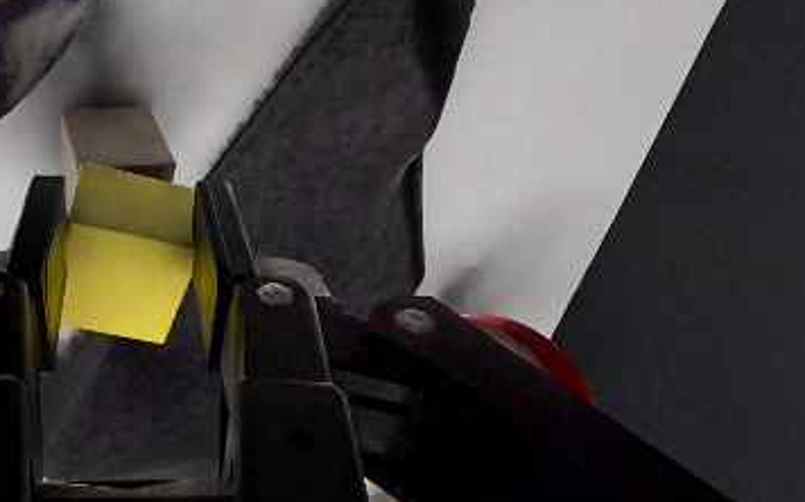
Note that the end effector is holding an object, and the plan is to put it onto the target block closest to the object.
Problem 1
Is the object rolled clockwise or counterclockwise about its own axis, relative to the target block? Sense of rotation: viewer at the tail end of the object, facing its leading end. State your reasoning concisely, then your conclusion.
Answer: Across its leading end, its midline runs from [68, 209] to [177, 233]
Matched to the target block, that would run from [67, 216] to [179, 226]
So it's rolled about 9° clockwise
So: Clockwise

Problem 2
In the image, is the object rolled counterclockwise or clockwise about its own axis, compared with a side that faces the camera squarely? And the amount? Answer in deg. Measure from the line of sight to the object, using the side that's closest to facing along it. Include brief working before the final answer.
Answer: Across its leading end, its midline runs from [68, 209] to [177, 233]
Square to the camera, that would run from [67, 221] to [180, 221]
So it's rolled about 15° clockwise
So: Clockwise, 15°

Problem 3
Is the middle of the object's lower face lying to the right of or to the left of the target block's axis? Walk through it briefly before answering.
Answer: Leading end at [124, 221], target block at [124, 198]
Gap along the axis ≈ 7.1 mm
Pushed straight on, it lands at [117, 204]
Its miss has a component of 8.4 px left
Scale that way ≈ 3.69 px/mm
Offset = 8.4 / 3.69 = 2.3 mm
So: Left

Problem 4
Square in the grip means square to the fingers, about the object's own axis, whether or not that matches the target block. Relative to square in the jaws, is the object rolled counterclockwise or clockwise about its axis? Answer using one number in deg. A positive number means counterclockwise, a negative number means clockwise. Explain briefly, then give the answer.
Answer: Across its leading end, its midline runs from [68, 209] to [177, 233]
Square in the fingers, that would run from [67, 221] to [180, 221]
So it's rolled about 15° clockwise
So: -15

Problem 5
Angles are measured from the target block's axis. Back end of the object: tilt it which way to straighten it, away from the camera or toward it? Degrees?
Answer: Away from the camera, 15°

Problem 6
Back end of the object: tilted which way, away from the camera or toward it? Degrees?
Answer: Toward the camera, 15°
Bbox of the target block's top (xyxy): [72, 163, 178, 233]
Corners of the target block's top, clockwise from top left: [77, 168], [178, 163], [164, 225], [72, 233]
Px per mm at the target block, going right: 3.7
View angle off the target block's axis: 42°
